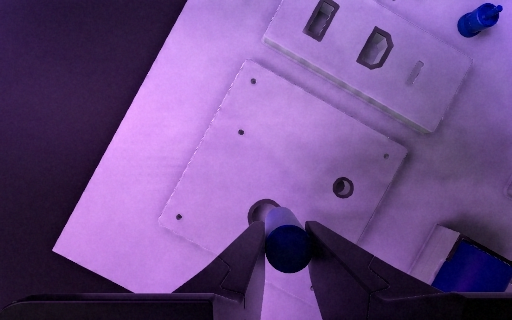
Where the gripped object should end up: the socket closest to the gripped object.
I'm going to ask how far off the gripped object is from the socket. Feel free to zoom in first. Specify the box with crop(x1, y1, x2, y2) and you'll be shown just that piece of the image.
crop(230, 170, 350, 290)
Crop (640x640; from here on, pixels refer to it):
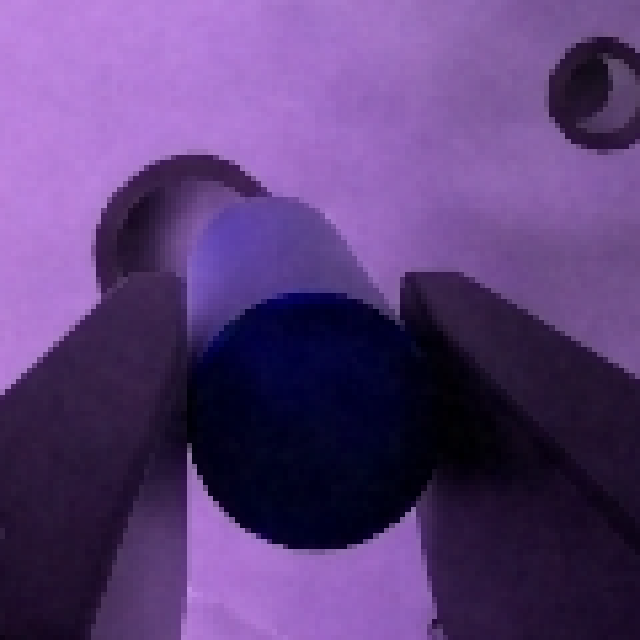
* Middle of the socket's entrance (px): (192,255)
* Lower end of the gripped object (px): (270,279)
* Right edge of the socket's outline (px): (269,254)
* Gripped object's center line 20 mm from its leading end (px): (283,321)
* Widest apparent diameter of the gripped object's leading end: 170 px
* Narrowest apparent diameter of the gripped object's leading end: 166 px
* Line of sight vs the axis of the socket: 14°
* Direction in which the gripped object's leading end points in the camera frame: [0.04, 0.05, 1.00]
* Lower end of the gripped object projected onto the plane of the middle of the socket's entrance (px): (243,222)

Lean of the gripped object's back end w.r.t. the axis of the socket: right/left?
Left

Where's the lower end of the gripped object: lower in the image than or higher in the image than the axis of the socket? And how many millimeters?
Higher, 3.6 mm

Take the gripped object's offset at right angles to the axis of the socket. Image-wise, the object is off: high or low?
High

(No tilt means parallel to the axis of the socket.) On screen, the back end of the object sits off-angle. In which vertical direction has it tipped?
Up

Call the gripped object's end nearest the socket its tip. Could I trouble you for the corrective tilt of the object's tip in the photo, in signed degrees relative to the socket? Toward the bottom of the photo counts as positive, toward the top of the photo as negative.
-5°
